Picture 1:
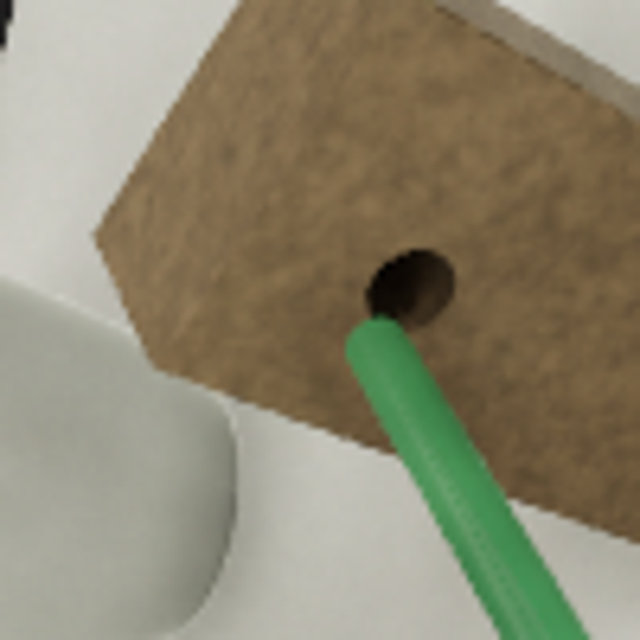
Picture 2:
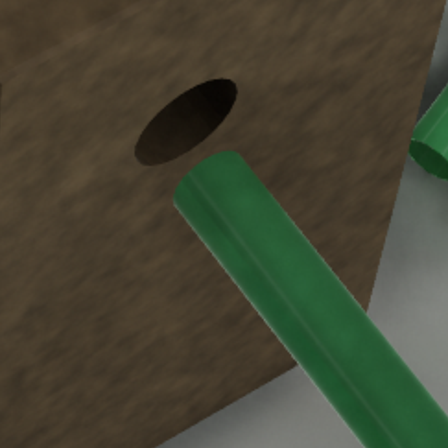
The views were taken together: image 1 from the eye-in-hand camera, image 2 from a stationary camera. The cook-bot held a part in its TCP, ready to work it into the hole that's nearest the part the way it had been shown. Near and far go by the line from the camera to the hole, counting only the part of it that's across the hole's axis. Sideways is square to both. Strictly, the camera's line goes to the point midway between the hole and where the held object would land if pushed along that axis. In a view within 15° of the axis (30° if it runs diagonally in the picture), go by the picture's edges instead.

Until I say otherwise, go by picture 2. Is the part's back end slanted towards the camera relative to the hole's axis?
yes

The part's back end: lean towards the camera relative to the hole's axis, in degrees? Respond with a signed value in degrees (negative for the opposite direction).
3.2

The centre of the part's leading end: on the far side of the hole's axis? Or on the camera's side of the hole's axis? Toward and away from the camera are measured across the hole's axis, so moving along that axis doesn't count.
camera's side
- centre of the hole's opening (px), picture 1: (411, 291)
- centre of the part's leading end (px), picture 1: (375, 345)
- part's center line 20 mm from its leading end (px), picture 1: (434, 447)
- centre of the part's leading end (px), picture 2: (207, 180)
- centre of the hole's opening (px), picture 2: (186, 122)
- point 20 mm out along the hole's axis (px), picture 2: (313, 284)
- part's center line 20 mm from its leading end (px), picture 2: (337, 344)
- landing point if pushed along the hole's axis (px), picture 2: (149, 106)
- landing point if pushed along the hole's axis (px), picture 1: (348, 303)

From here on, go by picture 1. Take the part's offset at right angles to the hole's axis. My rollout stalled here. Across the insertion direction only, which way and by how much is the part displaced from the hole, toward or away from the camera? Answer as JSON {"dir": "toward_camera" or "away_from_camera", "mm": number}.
{"dir": "toward_camera", "mm": 3.8}

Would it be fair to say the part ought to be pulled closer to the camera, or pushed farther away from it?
pushed
